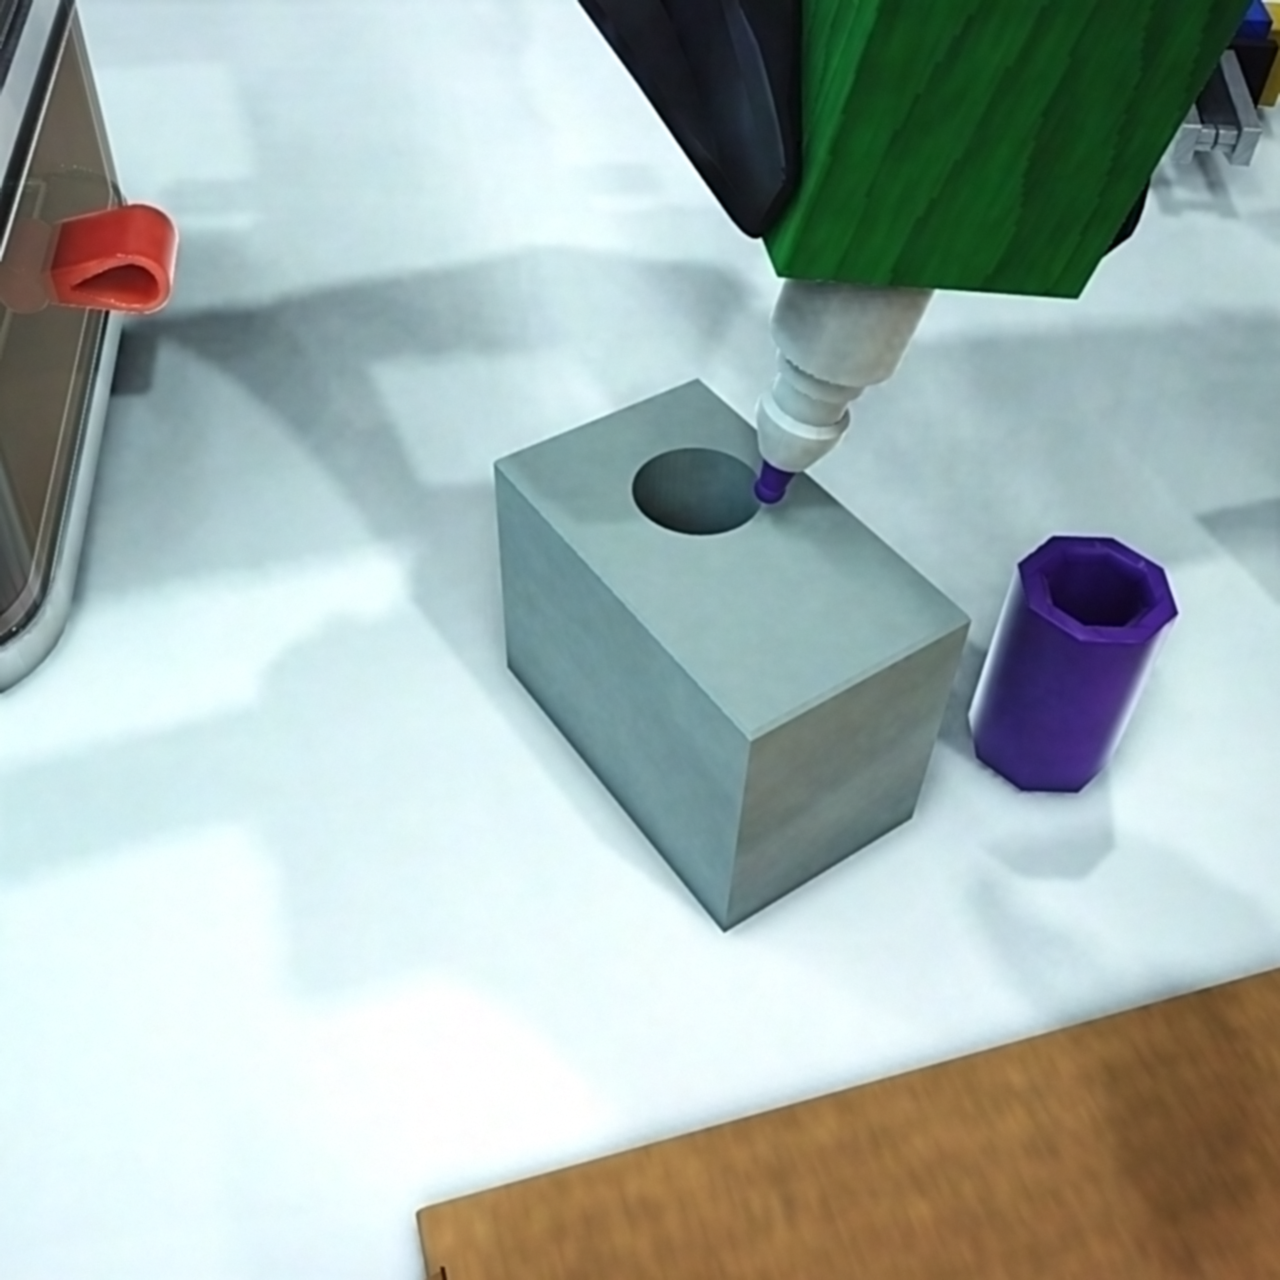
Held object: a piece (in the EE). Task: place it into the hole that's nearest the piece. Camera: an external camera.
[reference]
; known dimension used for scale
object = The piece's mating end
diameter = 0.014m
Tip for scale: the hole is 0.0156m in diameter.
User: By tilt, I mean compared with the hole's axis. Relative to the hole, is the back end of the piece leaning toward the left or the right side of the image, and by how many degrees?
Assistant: Toward the right side, 12 degrees

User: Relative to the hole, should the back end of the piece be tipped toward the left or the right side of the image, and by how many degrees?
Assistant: Toward the left side, 12 degrees

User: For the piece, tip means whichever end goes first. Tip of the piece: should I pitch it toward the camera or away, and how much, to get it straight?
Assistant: Toward, 2°

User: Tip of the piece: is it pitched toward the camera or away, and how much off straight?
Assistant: Away, 2°

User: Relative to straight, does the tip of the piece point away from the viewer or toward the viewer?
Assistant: away

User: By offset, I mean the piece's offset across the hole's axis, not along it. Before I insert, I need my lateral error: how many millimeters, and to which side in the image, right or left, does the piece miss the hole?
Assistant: 8 mm, right

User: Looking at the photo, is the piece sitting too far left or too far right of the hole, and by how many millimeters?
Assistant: Too far right, 8 mm

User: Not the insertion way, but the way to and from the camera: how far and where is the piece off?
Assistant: 4 mm too close to the camera

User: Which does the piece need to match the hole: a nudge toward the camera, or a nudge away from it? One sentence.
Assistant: It needs a nudge away from the camera.
